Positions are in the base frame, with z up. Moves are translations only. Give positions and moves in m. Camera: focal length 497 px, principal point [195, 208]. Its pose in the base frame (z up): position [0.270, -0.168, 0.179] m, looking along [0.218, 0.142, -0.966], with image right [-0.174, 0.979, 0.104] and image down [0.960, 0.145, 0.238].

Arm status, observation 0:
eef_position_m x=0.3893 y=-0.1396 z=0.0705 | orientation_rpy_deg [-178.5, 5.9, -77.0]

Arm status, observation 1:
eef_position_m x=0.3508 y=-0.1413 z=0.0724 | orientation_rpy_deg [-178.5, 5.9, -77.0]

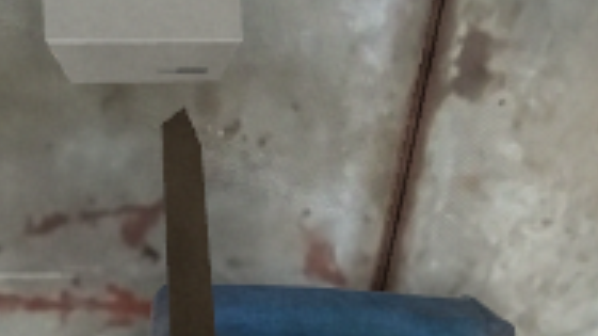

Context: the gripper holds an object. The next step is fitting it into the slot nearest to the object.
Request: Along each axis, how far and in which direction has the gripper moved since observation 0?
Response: x=-0.0385 y=-0.0017 z=0.0019

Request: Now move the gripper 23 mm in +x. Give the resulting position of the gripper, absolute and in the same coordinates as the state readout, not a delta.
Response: x=0.3738 y=-0.1413 z=0.0724
